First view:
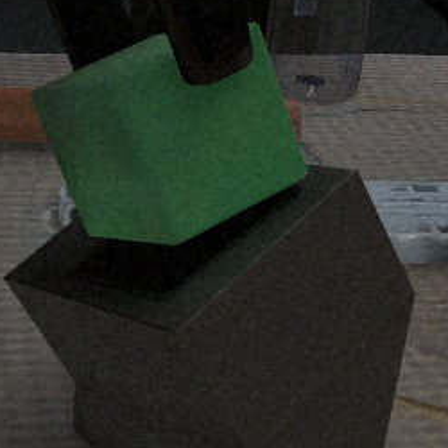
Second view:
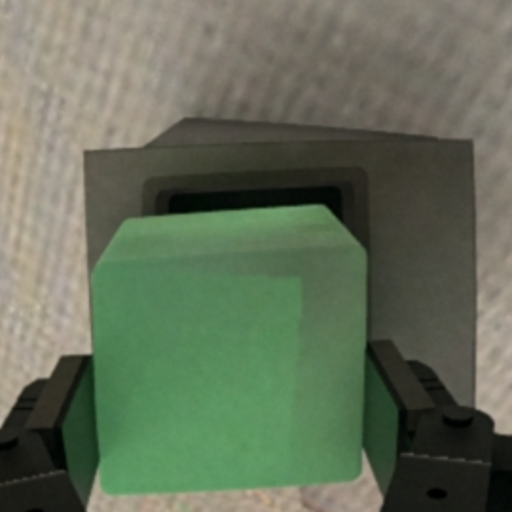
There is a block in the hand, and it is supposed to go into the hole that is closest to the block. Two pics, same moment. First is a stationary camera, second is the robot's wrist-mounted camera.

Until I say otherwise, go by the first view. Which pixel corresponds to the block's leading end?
(196, 206)
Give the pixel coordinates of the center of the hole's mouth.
(179, 232)
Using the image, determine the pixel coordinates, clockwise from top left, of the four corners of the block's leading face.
(86, 237), (208, 171), (311, 175), (181, 249)
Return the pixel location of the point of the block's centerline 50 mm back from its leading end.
(140, 56)
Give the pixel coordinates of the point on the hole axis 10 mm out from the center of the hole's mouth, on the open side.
(165, 208)
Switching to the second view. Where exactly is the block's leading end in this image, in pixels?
(222, 307)
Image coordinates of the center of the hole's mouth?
(250, 281)
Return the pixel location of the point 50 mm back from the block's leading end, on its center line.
(227, 383)
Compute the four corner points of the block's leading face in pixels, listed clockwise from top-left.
(107, 215), (328, 204), (329, 391), (126, 402)
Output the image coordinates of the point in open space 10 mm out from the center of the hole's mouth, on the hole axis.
(250, 284)
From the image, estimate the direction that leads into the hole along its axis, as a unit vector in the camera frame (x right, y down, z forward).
[0.03, -0.10, 0.99]
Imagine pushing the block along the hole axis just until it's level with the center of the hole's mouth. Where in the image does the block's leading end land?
(223, 304)
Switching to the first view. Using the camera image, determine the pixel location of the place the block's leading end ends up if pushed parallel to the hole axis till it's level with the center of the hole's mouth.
(206, 224)
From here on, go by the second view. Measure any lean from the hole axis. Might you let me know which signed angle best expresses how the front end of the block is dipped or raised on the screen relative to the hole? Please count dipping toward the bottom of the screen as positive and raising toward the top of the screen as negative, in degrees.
-11°
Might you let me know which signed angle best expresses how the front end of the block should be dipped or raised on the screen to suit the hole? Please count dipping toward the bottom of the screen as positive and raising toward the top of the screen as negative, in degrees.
+11°
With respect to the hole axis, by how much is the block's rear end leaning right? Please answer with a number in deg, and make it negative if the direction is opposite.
4
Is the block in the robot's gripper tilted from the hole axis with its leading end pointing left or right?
Left
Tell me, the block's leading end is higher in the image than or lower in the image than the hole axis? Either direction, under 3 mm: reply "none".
Lower
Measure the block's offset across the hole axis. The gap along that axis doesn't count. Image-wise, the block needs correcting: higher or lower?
Higher
